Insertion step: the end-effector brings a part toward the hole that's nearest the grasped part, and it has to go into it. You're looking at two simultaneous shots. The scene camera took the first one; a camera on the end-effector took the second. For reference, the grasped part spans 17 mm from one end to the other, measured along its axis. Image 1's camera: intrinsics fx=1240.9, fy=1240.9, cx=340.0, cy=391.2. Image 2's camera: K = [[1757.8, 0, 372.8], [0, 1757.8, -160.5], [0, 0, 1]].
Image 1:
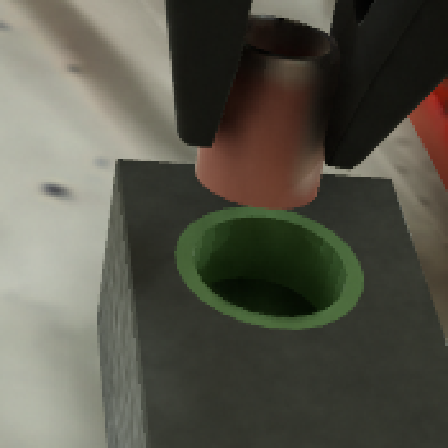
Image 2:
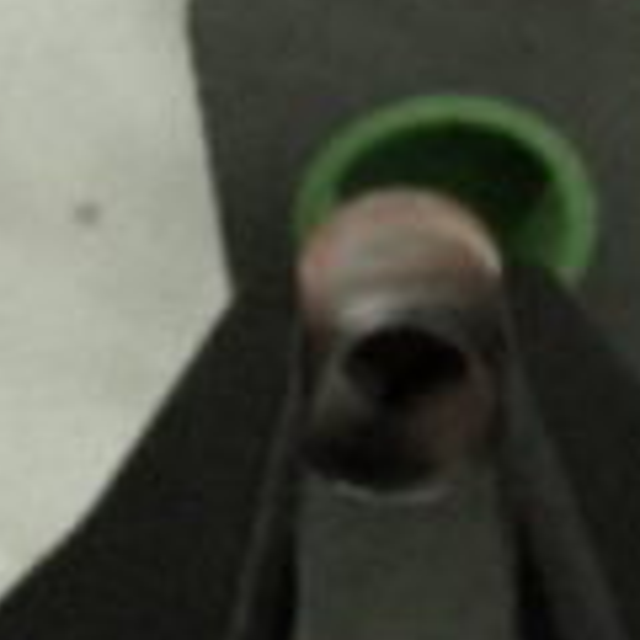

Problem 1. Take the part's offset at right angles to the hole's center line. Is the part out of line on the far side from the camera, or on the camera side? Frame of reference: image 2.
On the camera side, 2.3 mm.
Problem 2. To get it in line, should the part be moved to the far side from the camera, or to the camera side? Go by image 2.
To the far side from the camera, 2.3 mm.
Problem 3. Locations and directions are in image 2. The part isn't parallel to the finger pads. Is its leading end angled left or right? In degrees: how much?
0°
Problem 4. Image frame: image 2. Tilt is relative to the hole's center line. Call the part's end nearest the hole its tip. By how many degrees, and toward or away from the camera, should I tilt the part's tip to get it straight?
10 degrees, toward the camera.
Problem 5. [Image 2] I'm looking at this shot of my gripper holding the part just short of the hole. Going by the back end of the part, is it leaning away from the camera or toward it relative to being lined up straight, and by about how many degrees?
Toward the camera, 10°
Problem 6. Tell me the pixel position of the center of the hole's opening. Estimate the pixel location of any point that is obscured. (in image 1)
[270, 264]
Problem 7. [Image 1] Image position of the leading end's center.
[256, 179]
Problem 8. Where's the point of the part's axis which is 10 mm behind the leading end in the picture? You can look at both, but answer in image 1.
[272, 96]
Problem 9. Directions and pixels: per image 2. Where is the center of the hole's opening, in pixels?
[445, 225]
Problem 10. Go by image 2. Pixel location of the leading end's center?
[401, 282]
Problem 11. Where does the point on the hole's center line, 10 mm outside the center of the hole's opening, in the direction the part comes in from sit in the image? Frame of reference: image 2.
[451, 305]
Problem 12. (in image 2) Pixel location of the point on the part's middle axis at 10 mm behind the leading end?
[405, 349]
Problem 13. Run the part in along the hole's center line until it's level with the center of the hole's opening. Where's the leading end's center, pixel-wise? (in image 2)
[398, 200]
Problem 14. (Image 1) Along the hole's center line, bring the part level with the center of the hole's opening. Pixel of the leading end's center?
[241, 249]
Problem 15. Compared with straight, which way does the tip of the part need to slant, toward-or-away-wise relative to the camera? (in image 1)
Away from the camera
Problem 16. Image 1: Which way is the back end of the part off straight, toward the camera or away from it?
Away from the camera, by 10°.
